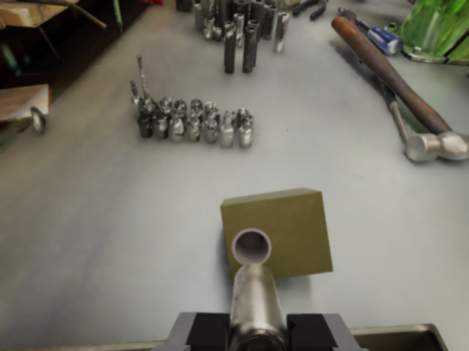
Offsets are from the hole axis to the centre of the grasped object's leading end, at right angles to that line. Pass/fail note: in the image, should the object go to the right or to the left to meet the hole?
To the right
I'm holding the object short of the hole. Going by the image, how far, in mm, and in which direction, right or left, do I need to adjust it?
1 mm, right
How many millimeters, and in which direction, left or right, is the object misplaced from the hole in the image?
1 mm, left
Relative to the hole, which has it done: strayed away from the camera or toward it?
away
